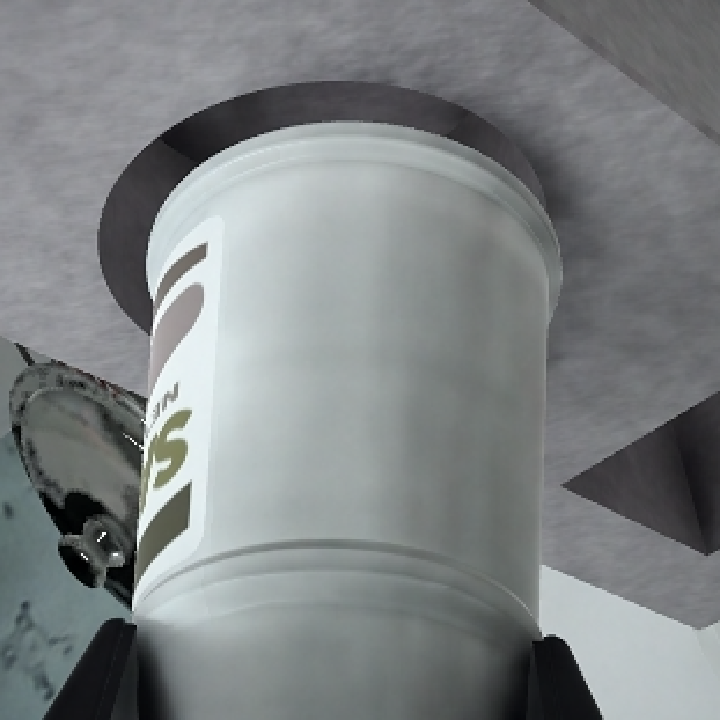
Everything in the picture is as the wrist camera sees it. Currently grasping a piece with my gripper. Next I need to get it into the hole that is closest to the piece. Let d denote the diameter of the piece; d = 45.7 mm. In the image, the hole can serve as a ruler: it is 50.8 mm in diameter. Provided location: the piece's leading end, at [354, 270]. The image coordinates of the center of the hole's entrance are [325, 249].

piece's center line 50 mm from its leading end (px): [338, 693]
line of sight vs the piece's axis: 48.6°

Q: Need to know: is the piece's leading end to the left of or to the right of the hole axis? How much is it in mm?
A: right, 3.1 mm
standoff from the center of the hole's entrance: 3.9 mm
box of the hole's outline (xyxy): [97, 82, 547, 382]

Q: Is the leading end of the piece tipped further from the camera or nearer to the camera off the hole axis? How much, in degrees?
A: further, 1.1°
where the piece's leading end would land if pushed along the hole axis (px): [352, 244]
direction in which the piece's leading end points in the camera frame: [0.01, -0.75, 0.66]
